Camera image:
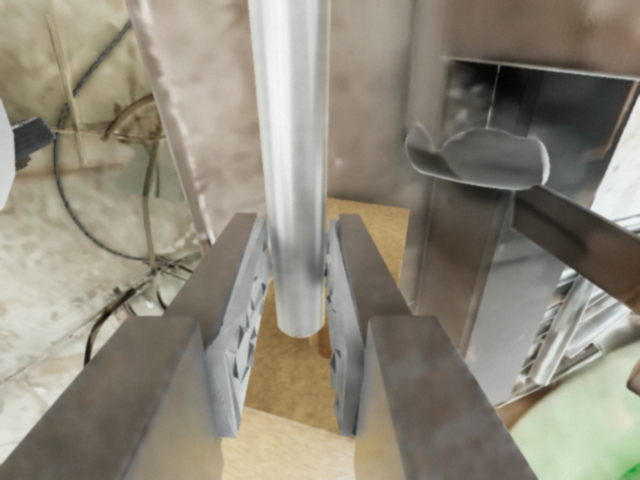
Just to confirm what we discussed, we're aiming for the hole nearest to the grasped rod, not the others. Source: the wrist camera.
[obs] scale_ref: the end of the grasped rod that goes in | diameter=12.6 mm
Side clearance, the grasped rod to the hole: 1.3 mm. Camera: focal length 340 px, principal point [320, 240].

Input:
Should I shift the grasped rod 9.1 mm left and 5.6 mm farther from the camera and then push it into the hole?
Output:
No. That move goes the wrong way. Swing the grasped rod's tail end 13.1 degrees closer to the camera, pivoting on its leading end. Shift the grasped rod 9.1 mm right and 5.6 mm farther from the camera. Then push it straight in.
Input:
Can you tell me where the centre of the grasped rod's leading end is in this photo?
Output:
[301, 327]
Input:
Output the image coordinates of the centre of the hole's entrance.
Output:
[336, 336]
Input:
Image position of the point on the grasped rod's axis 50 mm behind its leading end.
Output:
[293, 103]
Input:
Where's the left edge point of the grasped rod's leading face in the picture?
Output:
[277, 327]
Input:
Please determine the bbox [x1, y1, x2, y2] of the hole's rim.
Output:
[308, 316, 365, 360]
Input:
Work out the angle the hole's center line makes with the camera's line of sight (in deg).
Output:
42.1 degrees
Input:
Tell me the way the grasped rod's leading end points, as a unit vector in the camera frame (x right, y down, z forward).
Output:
[0.01, 0.95, 0.32]
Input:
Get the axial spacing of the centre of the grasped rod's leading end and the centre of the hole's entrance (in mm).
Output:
9.1 mm
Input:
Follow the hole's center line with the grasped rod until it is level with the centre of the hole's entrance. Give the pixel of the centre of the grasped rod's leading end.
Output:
[301, 352]
